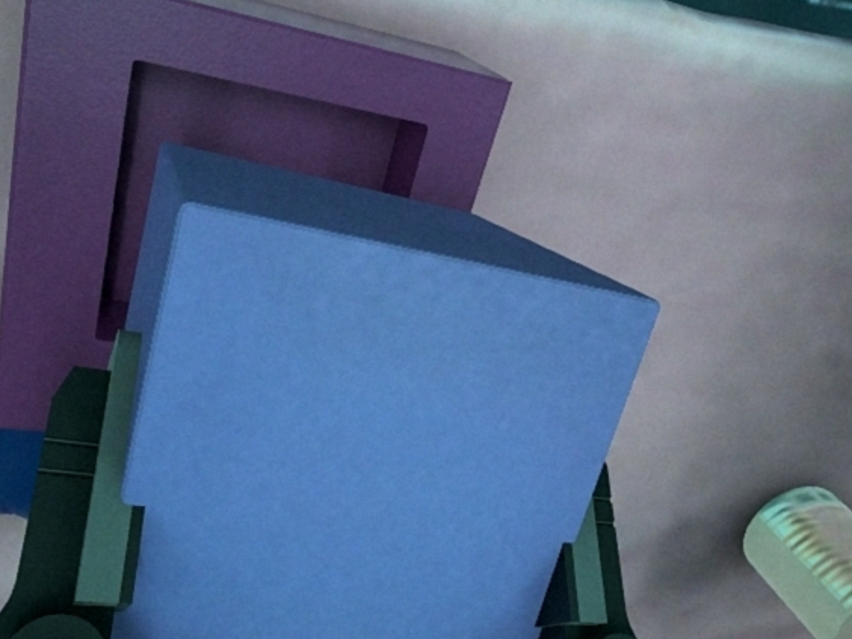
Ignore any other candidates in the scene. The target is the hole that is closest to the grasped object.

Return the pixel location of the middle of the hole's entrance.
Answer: (261, 234)
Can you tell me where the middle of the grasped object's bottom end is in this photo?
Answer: (294, 335)
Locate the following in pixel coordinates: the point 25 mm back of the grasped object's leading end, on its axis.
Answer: (317, 376)
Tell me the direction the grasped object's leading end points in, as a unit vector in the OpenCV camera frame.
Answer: [-0.29, -0.29, 0.91]
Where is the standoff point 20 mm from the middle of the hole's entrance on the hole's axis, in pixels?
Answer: (270, 266)
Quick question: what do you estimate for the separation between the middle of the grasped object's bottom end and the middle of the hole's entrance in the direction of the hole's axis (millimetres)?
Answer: 36.8
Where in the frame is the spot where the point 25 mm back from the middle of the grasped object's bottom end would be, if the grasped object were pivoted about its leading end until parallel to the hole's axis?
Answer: (311, 396)
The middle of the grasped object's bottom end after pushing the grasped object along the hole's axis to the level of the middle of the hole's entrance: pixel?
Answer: (274, 267)
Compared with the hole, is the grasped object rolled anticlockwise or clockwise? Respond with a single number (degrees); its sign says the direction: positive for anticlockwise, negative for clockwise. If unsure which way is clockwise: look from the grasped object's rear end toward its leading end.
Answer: -2
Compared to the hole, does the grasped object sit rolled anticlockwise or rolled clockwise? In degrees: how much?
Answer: 2° clockwise
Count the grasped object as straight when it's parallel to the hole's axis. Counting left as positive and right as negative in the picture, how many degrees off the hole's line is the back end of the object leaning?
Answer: -5°
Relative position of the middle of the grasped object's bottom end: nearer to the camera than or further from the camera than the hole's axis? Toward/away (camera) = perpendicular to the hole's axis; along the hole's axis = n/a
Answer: Further
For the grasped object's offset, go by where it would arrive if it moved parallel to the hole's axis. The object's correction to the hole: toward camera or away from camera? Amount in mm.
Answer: Toward camera, 10.0 mm.
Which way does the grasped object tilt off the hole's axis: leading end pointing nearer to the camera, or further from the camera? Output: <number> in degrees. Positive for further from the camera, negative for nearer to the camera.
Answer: 9
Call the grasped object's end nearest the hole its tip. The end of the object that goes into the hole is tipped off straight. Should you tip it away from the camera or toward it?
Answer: toward
